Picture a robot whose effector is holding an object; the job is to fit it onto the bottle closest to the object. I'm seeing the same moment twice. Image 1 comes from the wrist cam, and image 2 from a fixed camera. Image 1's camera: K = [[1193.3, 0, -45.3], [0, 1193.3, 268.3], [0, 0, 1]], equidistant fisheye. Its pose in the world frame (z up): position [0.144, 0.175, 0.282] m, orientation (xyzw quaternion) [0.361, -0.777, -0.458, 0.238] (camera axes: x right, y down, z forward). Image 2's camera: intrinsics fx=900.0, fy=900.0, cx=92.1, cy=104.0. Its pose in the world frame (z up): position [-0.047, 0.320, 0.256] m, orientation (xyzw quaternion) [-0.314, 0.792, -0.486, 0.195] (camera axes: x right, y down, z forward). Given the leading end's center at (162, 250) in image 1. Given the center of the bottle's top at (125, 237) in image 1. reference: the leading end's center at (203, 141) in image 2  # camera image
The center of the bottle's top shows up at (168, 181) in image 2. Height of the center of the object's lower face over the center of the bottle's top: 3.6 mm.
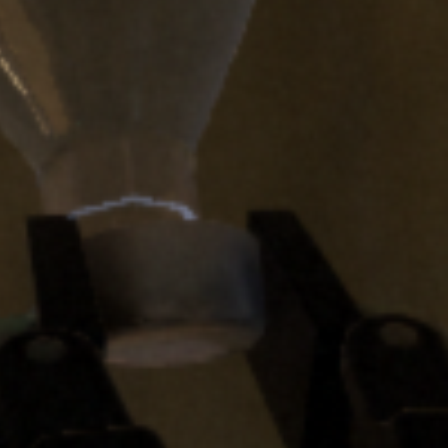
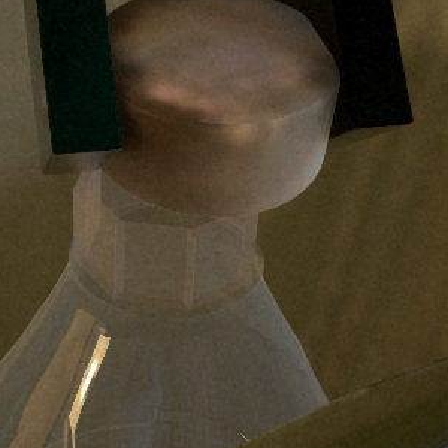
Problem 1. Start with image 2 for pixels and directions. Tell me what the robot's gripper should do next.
Swing the object's tail end 10.1° away from the camera, pivoting on its leading end. Move the object 3.9 mm left and 3.7 mm toward the camera. Then guide it straight on.
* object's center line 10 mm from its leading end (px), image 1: (167, 317)
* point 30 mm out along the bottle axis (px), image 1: (147, 432)
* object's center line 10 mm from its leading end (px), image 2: (210, 73)
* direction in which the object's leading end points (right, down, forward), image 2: [0.00, 0.80, 0.60]
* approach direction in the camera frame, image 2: [0.00, 0.89, 0.45]
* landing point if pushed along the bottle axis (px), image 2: (202, 167)
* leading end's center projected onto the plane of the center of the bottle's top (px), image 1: (159, 227)
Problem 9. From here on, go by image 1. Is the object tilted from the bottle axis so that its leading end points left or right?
right
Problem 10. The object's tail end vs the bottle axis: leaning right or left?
left
